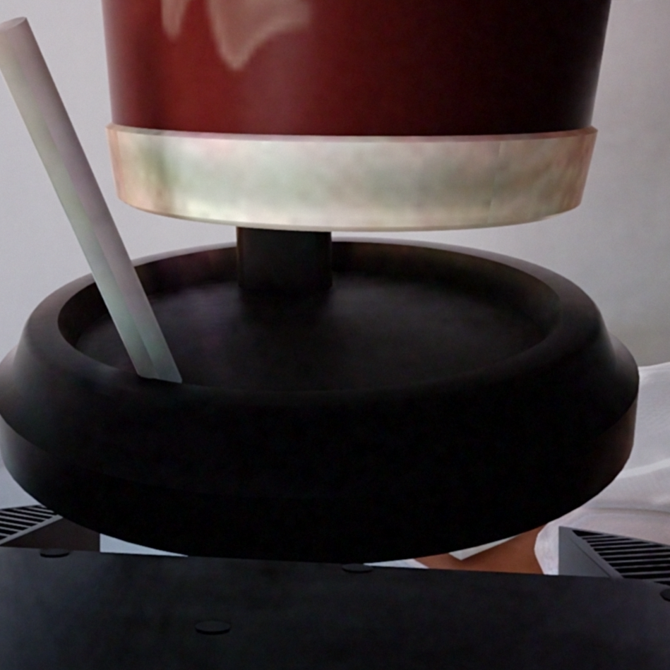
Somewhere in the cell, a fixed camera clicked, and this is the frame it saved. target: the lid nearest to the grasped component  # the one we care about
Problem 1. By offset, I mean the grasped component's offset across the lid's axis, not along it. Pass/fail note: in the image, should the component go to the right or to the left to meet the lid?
To the left
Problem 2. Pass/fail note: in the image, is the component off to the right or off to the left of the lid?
Off to the right
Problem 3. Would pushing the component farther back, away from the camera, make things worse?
Yes
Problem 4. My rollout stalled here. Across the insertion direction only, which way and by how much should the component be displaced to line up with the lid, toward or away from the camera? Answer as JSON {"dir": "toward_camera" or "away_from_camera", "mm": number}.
{"dir": "toward_camera", "mm": 1.9}
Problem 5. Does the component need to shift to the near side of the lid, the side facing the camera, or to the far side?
near
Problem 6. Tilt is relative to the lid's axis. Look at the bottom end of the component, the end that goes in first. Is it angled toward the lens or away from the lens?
toward
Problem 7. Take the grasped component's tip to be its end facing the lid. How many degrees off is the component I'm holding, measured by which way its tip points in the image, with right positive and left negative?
-3°
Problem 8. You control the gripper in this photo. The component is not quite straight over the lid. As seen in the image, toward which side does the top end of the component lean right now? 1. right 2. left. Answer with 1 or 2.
1
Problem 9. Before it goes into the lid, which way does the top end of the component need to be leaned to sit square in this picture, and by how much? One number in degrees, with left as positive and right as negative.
3°
